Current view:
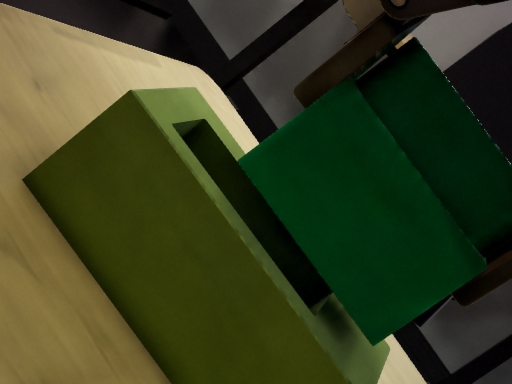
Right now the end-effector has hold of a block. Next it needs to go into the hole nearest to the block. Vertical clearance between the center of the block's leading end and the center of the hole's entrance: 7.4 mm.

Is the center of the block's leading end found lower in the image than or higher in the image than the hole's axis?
lower

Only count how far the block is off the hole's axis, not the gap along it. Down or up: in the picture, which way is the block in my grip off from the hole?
down

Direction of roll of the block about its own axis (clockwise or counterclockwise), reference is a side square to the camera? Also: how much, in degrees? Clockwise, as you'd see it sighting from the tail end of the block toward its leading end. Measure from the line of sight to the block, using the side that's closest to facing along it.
2.4 degrees counterclockwise

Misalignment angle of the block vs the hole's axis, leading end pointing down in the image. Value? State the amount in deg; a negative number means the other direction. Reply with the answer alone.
-0.6

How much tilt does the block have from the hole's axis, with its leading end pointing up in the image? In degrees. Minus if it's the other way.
0.6

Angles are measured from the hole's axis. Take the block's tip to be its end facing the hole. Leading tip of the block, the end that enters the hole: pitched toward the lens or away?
Toward the lens

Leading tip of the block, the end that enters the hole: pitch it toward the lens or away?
Away

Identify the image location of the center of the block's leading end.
(312, 245)

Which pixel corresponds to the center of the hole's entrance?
(256, 211)

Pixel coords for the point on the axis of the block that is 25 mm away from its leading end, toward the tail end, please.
(382, 194)

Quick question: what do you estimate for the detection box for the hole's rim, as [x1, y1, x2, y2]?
[171, 118, 333, 316]

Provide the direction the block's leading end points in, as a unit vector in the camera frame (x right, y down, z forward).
[-0.78, 0.58, 0.21]

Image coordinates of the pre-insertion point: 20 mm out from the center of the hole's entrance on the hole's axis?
(310, 170)

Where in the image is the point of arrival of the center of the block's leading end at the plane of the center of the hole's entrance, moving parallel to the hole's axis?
(292, 260)

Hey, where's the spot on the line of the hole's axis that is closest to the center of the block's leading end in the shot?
(276, 196)
